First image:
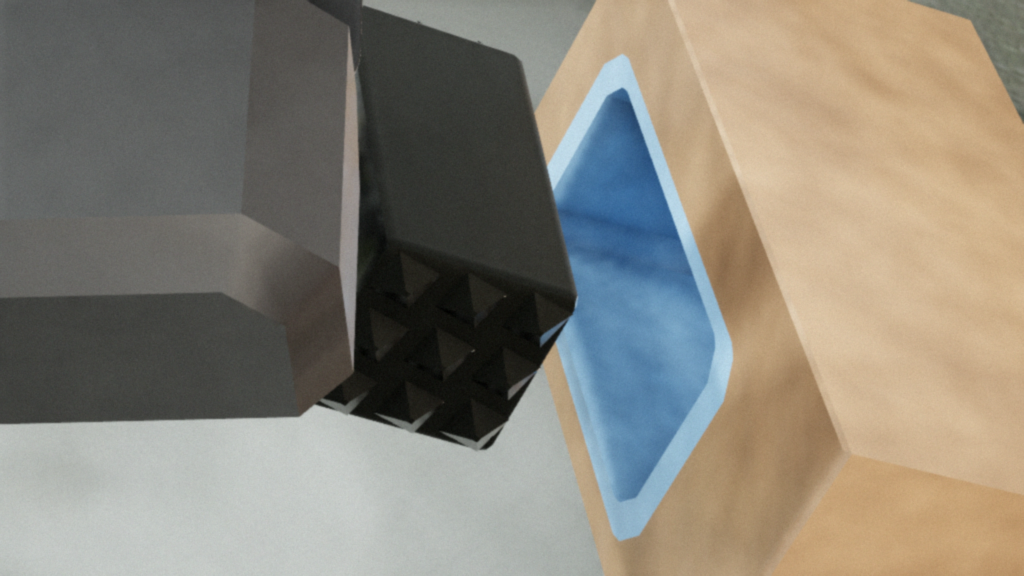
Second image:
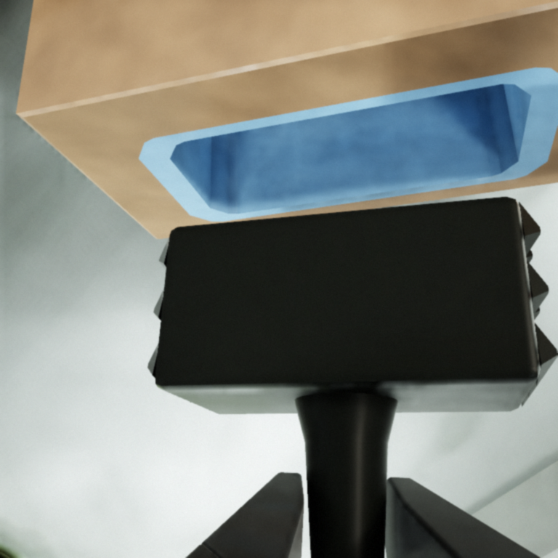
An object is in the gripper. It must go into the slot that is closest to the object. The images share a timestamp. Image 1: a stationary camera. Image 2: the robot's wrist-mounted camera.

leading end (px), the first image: [508, 249]
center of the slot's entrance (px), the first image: [620, 288]
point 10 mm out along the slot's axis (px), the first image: [560, 272]
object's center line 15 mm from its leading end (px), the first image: [415, 220]
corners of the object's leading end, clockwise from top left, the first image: [524, 51], [585, 306], [491, 461], [441, 198]
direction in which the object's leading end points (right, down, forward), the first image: [0.89, 0.27, 0.37]
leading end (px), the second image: [344, 243]
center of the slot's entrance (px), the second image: [347, 160]
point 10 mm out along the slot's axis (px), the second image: [350, 204]
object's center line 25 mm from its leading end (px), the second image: [345, 373]
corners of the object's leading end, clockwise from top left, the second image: [163, 224], [523, 190], [507, 261], [219, 280]
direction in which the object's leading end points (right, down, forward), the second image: [0.03, -0.93, 0.36]
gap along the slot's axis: 18 mm
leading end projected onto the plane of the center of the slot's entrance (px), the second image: [338, 160]
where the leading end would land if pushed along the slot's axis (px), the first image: [620, 277]

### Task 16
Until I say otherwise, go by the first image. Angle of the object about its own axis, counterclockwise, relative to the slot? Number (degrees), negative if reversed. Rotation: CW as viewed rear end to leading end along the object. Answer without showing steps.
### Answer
0

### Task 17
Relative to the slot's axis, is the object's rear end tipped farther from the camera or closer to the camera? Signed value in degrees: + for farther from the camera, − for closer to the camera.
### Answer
2

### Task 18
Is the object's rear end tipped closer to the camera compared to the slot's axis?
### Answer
no

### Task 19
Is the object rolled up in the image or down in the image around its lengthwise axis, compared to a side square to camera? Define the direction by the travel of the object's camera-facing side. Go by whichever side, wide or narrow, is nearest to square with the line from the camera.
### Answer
down

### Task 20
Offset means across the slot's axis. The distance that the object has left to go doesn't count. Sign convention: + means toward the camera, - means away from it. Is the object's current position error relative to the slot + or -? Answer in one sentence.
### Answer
The error is -.

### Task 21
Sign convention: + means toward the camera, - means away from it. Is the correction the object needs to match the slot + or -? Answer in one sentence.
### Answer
The correction is +.

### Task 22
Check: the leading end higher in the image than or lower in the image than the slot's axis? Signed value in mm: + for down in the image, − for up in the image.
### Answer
-1

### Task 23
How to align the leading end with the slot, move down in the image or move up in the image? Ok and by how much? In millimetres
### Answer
1 mm down

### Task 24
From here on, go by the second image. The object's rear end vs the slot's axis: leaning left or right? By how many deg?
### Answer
3 deg left

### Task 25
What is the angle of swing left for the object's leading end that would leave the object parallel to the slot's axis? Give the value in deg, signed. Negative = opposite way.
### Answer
3
